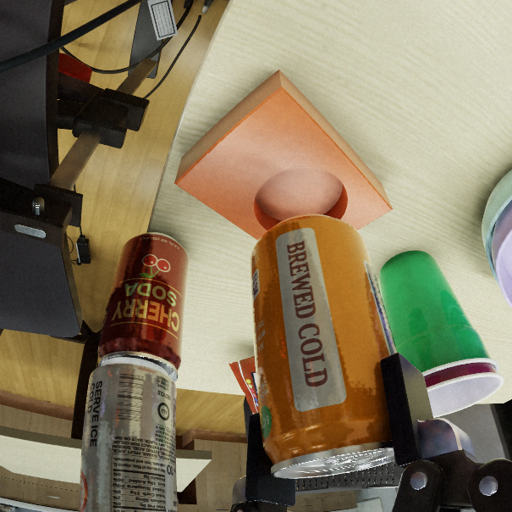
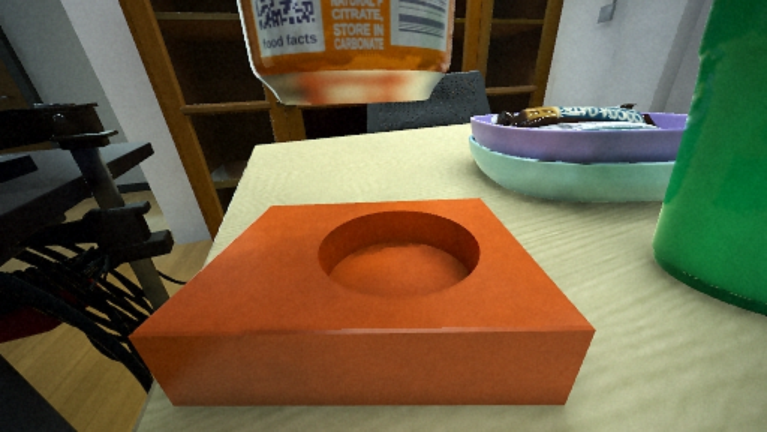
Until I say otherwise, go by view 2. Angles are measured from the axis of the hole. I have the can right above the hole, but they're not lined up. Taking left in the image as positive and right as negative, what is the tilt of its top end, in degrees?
-1.6°
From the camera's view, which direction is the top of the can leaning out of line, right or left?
Right
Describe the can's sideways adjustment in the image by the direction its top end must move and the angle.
Left, 1.6°
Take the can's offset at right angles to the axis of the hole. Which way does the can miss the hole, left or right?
left
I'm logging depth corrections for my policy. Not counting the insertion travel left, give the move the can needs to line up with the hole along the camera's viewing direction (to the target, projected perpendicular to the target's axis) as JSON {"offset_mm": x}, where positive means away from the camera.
{"offset_mm": -7.3}
